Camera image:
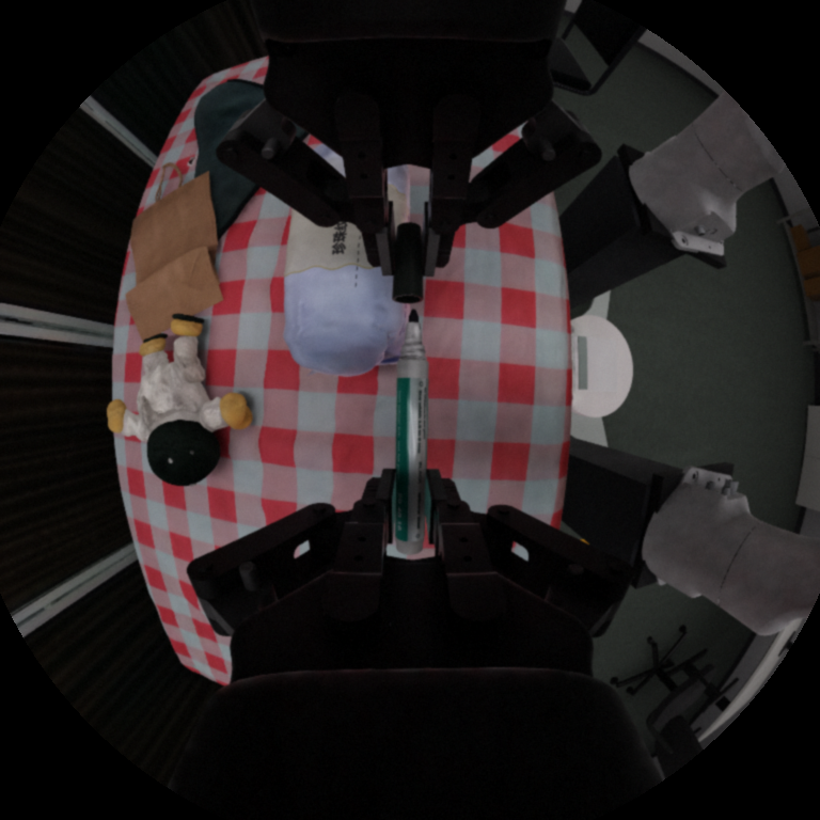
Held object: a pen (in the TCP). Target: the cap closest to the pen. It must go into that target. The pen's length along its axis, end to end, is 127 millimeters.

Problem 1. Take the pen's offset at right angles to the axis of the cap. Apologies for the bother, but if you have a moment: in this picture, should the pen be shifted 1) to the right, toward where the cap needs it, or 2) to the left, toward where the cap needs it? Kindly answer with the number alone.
2

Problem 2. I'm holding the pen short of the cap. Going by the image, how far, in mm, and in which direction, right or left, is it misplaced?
3.1 mm, right
